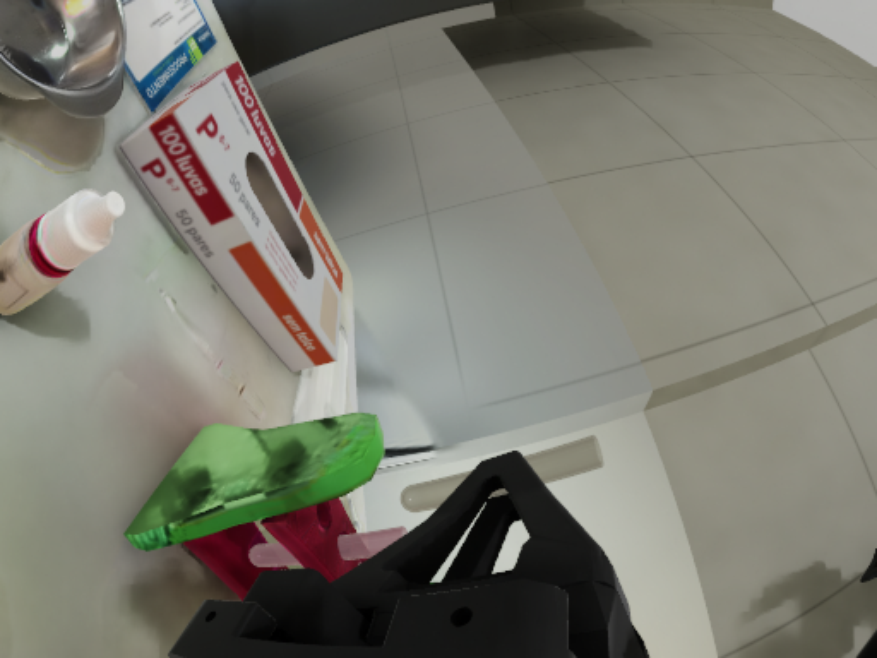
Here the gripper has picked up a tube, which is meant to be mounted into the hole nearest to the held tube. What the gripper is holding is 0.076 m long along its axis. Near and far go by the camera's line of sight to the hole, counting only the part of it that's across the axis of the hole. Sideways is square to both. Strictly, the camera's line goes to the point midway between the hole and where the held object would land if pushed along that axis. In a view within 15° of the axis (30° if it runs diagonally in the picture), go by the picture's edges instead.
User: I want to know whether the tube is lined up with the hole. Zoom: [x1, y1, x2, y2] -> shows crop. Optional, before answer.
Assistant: [250, 400, 490, 640]
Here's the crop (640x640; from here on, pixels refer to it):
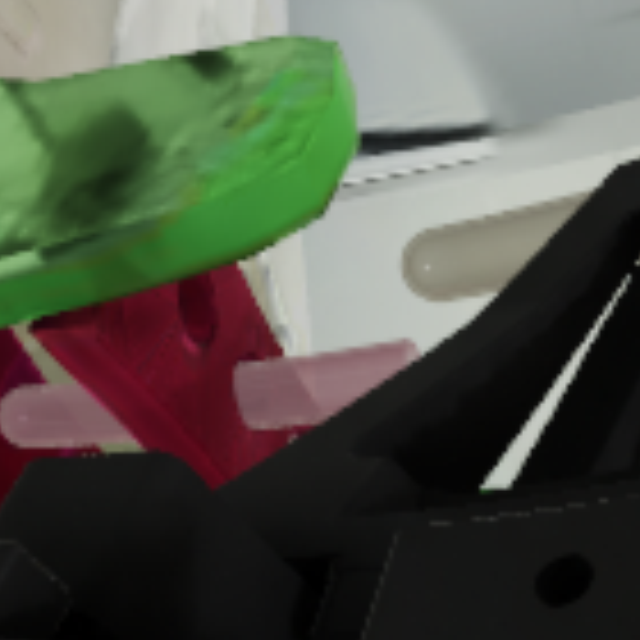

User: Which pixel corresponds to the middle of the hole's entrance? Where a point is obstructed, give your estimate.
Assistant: x=198, y=301

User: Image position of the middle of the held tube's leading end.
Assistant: x=407, y=271

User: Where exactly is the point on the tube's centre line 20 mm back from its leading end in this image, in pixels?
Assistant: x=527, y=246

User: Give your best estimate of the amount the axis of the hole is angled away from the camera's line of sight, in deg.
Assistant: 65 degrees

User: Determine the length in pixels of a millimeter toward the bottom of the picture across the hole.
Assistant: 6.6

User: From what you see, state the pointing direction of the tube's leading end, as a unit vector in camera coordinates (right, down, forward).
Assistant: [-0.85, 0.36, 0.39]

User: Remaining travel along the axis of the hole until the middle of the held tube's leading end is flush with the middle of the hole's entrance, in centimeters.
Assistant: 3.13 cm

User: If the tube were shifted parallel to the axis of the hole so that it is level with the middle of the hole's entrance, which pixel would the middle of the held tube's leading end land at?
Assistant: x=211, y=301

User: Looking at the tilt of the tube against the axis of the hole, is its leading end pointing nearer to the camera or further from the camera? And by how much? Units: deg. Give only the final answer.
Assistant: Further, 19 degrees

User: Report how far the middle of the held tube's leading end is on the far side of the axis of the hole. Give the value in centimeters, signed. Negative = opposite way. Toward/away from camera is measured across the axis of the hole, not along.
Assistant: 0.48

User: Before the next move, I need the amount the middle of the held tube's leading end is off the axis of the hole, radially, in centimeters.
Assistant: 0.48 cm
